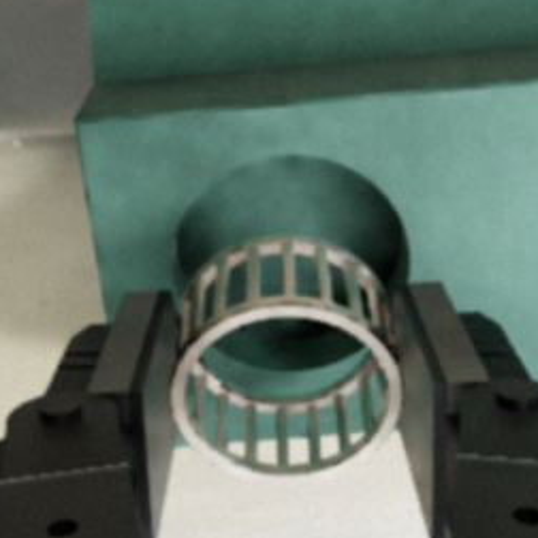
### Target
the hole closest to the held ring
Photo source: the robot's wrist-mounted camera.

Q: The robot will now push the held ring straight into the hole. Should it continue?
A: No. Swing the held ring's rear end 8.3° toward the camera, pivoting on its leading end. Move the held ring 6 mm toward the camera. Then guide it straight in.

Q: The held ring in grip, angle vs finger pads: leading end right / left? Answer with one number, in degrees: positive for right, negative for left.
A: -0.1
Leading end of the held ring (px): (283, 323)
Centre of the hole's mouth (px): (290, 267)
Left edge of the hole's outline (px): (171, 274)
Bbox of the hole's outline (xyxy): [171, 155, 409, 370]
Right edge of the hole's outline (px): (410, 260)
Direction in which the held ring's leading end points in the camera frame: [0.00, -0.51, 0.86]
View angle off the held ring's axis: 36.6°
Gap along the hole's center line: 7 mm
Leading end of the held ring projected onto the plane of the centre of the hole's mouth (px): (282, 302)
